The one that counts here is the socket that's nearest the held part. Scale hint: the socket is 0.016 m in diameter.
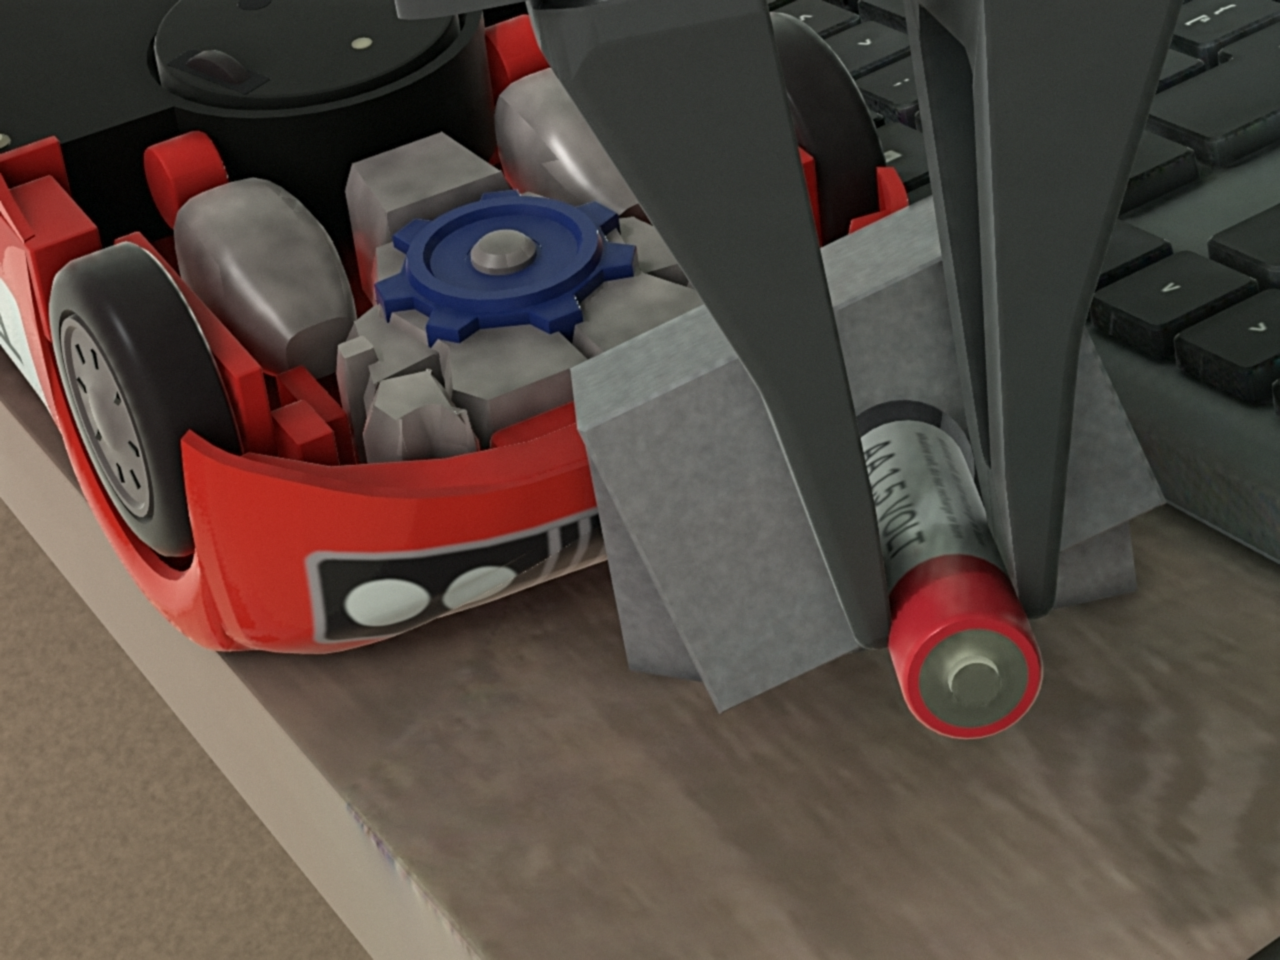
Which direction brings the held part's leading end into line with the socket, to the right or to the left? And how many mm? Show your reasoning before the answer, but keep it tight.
Leading end at (902, 477), socket at (901, 471)
Gap along the axis ≈ 3.5 mm
Pushed straight in, it lands at (899, 469)
Its miss has a component of 2.5 px to the left
Scale that way ≈ 9.09 px/mm
Offset = 2.5 / 9.09 = 0.3 mm
=> 0.3 mm right
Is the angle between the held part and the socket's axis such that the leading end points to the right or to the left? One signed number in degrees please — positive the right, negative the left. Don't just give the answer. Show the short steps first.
Leading end at (902, 477)
50 mm back along its center line: (975, 684)
If it were straight, that would be at (958, 595)
The difference has a component of 20.1 px to the right
At about 10.32 px/mm, that's 20.1 / 10.32 = 1.9 mm
Its tail end leans asin(1.9 / 50) = 2° that way, so its leading end points to the left
=> -2
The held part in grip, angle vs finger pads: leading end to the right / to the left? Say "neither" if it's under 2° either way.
neither
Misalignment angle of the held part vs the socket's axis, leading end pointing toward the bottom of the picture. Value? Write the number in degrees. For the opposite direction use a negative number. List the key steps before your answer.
Leading end at (902, 477)
50 mm back along its center line: (975, 684)
If it were straight, that would be at (958, 595)
The difference has a component of 91.7 px toward the bottom of the picture
At about 9.99 px/mm, that's 91.7 / 9.99 = 9.2 mm
Its tail end leans asin(9.2 / 50) = 11° that way, so its leading end points toward the top of the picture
=> -11
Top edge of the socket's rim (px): (902, 399)
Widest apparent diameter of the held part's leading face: 129 px
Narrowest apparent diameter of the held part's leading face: 115 px
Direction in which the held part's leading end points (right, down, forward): [-0.08, -0.40, 0.91]
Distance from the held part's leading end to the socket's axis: 0.3 mm
